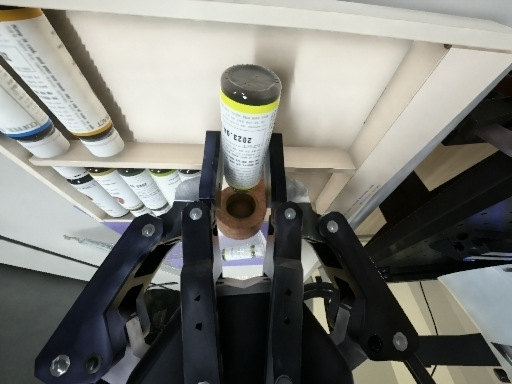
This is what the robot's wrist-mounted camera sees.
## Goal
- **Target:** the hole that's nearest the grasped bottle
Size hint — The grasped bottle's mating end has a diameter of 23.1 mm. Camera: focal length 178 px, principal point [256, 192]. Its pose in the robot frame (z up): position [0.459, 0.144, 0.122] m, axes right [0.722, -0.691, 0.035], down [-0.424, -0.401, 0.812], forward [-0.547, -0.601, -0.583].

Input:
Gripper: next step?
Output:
Tilt the grasped bottle's rear end 4.1° to the far side, pivoting on its leading end. Shift the grasped bottle 3.8 mm to the far side. Then slide it straight in.
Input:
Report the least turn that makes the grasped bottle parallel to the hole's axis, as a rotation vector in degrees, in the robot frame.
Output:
[-3, 3, 1]
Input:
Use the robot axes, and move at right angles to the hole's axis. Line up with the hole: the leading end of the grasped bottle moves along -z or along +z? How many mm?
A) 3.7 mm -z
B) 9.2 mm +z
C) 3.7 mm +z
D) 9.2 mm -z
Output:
A
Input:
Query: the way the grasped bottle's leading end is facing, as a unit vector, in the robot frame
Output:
[-0.77, -0.63, -0.07]
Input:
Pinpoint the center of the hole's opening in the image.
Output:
[240, 204]
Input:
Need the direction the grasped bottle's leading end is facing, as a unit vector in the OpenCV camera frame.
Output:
[-0.12, 0.52, 0.84]
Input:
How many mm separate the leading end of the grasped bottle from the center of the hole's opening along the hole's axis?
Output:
34.0 mm
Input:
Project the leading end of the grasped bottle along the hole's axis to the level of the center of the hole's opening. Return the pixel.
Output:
[240, 208]
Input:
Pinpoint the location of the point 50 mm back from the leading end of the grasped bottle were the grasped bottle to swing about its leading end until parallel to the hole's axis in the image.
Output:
[246, 118]
